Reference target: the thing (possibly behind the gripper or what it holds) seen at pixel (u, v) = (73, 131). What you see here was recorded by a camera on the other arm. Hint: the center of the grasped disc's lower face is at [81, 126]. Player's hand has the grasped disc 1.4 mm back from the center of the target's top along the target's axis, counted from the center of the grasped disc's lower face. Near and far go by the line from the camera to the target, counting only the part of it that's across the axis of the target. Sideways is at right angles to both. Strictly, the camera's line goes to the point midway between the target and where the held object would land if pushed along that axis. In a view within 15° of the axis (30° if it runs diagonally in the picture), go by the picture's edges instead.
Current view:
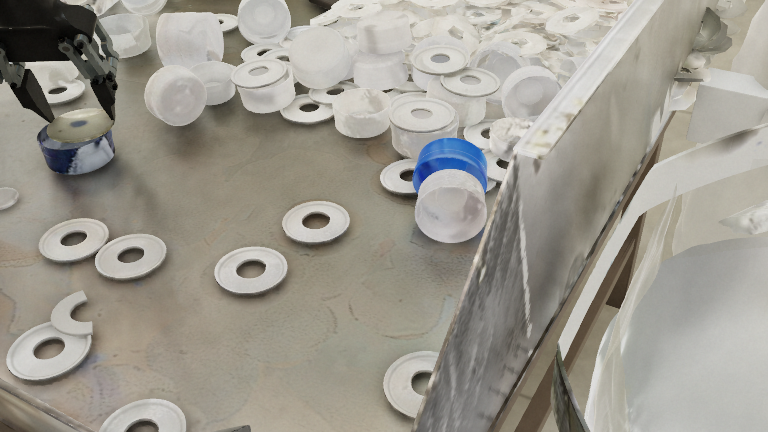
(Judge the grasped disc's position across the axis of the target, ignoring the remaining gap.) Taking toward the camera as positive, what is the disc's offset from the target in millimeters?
-3.3 mm

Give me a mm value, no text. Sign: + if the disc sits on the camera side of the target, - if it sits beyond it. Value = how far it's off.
-3.3
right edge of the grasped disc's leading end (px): [114, 119]
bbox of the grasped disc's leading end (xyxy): [47, 110, 114, 143]
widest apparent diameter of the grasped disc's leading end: 69 px
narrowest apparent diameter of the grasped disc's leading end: 30 px
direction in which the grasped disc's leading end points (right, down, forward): [0.03, 0.80, 0.59]
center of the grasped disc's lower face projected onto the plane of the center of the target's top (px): [81, 128]
